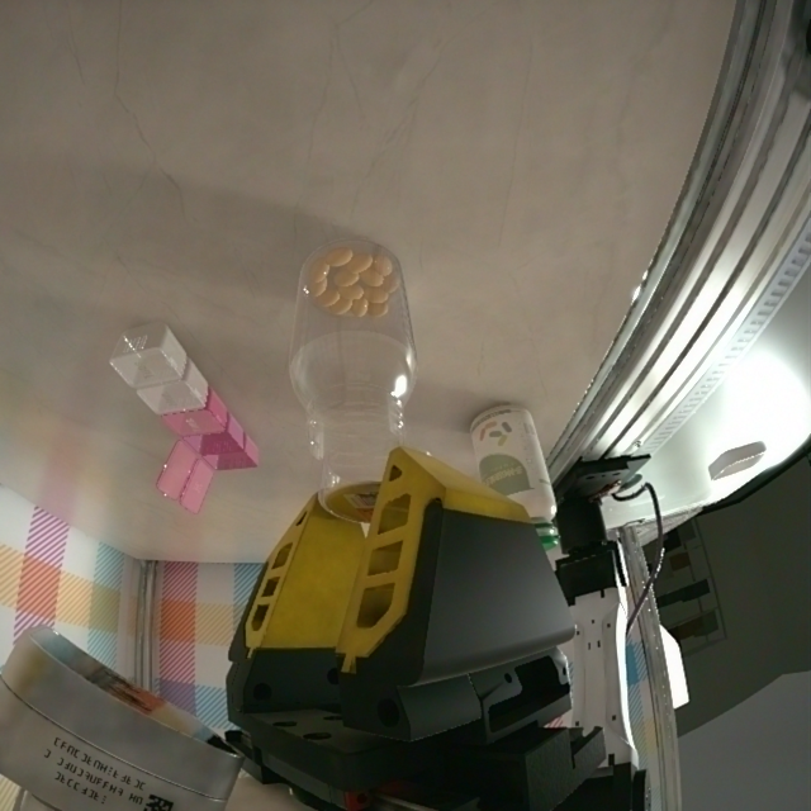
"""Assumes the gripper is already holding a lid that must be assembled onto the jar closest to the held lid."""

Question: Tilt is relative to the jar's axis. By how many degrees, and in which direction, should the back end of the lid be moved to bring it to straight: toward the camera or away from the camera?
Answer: 2°, away from the camera
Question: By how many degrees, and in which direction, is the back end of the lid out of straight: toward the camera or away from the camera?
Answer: 2°, toward the camera
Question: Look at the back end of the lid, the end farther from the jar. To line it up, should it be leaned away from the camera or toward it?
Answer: Away
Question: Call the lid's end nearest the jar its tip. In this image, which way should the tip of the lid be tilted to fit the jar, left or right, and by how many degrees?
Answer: Left, 7 degrees
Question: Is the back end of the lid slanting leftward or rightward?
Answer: It slants leftward.
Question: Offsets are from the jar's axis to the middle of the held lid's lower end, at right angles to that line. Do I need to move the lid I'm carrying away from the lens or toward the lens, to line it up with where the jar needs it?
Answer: I need to move it toward the lens.
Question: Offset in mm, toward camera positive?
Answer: -3.2 mm
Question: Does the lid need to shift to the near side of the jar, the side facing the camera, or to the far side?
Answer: near
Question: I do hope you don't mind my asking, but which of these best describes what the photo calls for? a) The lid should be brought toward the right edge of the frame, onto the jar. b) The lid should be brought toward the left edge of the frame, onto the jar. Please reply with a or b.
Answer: b
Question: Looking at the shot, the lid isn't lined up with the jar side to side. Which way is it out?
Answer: Right
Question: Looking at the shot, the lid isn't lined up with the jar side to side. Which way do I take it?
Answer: Left
